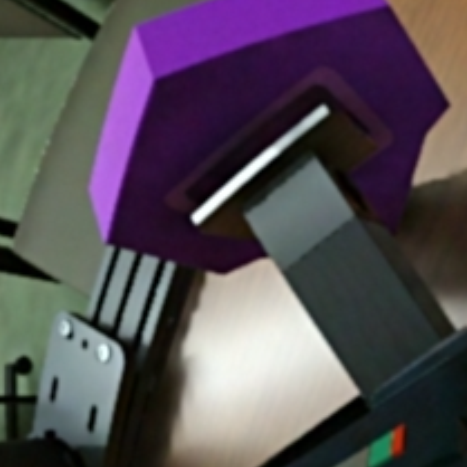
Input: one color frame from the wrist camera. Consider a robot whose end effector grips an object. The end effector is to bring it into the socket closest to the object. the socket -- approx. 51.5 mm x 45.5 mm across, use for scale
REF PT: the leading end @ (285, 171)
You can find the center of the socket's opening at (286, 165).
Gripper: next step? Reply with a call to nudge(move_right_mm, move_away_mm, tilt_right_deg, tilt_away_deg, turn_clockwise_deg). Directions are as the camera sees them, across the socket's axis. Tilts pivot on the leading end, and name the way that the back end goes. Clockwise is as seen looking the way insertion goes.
nudge(1.2, 3.8, -5, -10, -1)
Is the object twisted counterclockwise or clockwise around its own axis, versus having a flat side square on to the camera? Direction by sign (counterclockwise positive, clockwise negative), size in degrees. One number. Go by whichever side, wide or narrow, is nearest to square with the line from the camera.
14
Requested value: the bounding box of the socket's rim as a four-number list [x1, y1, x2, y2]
[179, 79, 381, 231]
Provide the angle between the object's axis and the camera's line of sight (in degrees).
67°
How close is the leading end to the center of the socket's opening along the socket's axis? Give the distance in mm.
4.3 mm
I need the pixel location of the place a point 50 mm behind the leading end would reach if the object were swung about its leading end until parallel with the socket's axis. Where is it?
(361, 311)
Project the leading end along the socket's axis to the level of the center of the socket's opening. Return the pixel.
(279, 161)
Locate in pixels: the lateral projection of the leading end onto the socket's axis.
(292, 175)
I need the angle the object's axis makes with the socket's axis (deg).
11°
